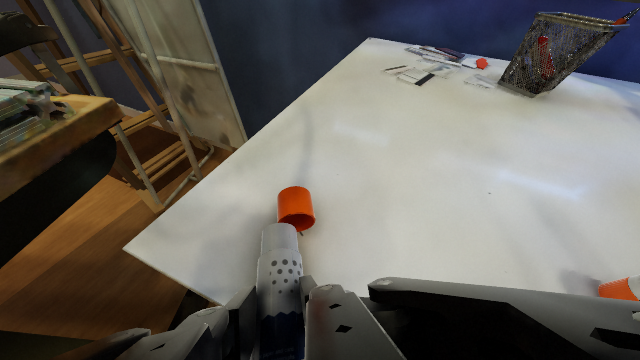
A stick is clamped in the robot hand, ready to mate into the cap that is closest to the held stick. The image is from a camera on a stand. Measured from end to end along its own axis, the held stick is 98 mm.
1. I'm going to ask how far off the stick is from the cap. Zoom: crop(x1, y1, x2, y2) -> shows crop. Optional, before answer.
crop(170, 150, 380, 360)
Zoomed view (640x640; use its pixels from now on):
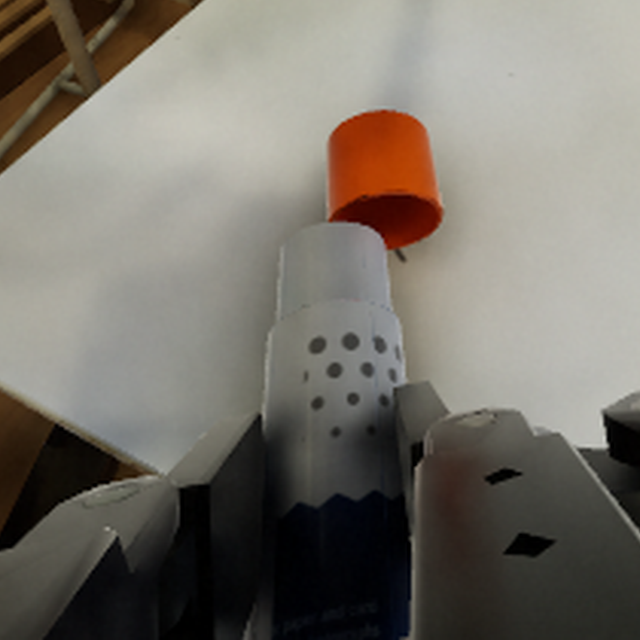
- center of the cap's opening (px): (386, 223)
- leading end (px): (333, 252)
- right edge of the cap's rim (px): (439, 217)
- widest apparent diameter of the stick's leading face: 105 px
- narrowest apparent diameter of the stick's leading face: 59 px
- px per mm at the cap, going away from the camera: 2.2
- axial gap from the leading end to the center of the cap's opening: 0.005 m
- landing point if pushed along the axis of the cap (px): (333, 234)
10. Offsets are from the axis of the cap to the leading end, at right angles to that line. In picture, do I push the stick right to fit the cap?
Yes
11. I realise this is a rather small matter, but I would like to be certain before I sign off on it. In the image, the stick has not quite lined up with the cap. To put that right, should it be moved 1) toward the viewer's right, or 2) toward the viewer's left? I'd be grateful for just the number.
1
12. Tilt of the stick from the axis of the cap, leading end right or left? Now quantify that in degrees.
0°
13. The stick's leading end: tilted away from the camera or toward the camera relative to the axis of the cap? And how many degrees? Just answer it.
away, 6°
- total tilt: 6°
